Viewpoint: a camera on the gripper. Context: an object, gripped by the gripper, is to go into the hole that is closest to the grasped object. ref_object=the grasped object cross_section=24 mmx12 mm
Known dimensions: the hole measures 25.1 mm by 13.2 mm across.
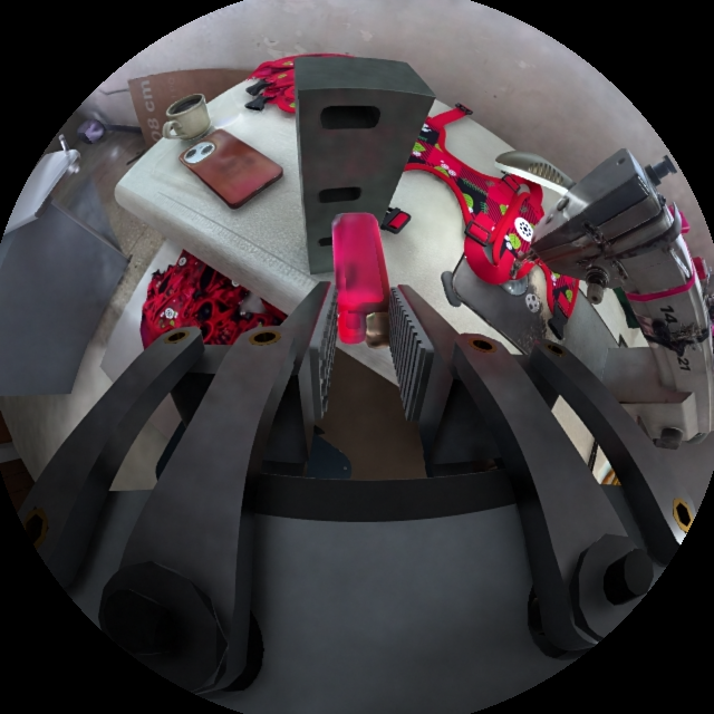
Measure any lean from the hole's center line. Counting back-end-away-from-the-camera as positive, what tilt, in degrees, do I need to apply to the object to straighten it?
14 degrees
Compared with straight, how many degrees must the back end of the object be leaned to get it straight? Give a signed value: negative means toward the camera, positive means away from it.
+14°
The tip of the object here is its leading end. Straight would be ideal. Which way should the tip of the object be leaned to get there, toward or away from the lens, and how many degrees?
Toward the lens, 14°
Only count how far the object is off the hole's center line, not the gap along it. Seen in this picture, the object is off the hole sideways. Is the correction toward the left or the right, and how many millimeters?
Toward the left, 4.6 mm
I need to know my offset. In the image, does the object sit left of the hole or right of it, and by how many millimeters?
Right of it, 4.6 mm
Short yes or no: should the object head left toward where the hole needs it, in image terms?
Yes
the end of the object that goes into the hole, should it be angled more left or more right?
left
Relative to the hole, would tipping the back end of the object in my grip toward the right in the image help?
Yes
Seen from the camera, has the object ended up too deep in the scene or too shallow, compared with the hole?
Too shallow
